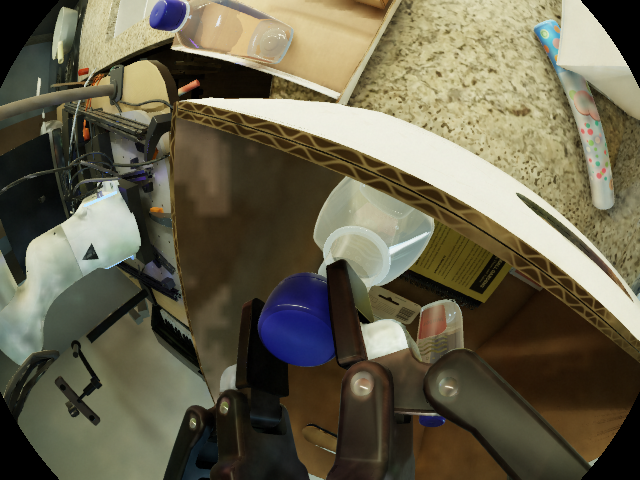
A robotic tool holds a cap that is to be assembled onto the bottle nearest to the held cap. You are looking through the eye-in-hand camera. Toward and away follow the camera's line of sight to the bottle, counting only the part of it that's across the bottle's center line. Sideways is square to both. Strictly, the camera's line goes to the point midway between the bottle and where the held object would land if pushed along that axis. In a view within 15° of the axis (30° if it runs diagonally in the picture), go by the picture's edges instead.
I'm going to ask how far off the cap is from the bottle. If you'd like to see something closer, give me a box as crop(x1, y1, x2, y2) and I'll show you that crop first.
crop(240, 210, 410, 380)
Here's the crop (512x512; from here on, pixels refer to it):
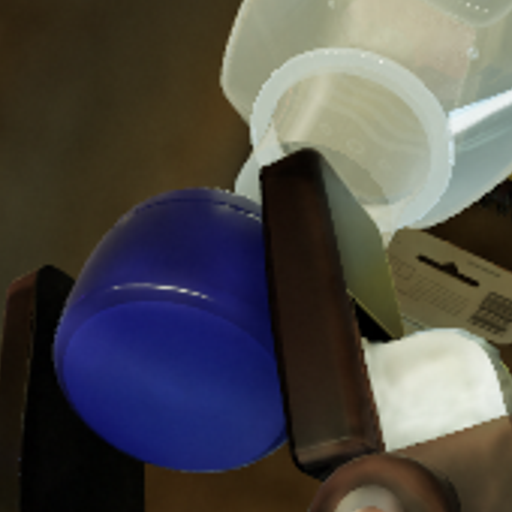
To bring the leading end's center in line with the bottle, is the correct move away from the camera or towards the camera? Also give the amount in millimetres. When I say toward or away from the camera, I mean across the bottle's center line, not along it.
Towards, 10 mm
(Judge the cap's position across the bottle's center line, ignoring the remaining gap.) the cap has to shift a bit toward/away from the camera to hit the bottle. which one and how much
toward, 10 mm
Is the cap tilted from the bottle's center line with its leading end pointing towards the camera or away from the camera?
Away
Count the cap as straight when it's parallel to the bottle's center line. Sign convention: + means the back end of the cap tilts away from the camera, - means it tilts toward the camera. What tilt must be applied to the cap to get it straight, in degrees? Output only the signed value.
+14
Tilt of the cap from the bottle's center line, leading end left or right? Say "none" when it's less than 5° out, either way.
Left
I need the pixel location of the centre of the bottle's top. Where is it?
[311, 214]
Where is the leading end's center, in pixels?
[210, 284]
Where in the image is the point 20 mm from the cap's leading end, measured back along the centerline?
[177, 381]
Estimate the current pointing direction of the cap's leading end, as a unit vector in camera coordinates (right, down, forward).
[0.15, -0.32, 0.93]
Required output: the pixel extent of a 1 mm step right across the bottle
7.3
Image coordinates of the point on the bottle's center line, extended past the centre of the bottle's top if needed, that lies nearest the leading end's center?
[280, 269]
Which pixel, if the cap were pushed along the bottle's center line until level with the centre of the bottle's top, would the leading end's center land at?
[245, 232]
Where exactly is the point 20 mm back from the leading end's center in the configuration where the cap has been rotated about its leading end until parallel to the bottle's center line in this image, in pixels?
[137, 390]
